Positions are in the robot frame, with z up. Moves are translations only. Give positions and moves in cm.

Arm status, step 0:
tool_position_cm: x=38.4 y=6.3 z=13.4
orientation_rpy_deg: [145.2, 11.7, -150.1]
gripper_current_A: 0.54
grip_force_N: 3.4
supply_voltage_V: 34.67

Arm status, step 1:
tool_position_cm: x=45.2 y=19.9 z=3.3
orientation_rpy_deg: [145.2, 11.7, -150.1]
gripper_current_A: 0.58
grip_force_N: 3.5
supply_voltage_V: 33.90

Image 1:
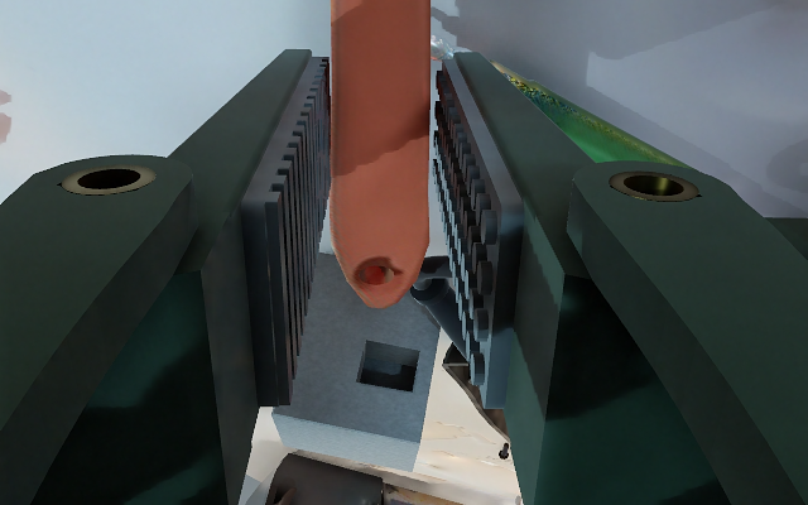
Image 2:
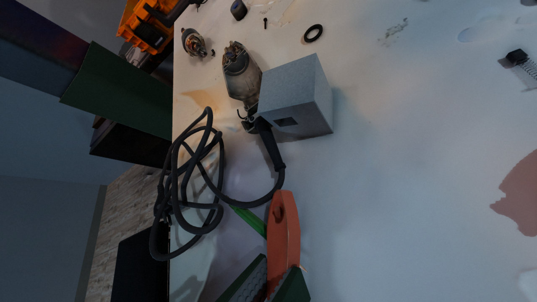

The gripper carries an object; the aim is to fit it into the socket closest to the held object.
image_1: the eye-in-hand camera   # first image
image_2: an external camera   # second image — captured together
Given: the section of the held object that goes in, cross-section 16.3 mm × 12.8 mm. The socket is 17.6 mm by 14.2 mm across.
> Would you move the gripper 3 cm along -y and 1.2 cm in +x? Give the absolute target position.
x=46.4 y=16.9 z=3.3
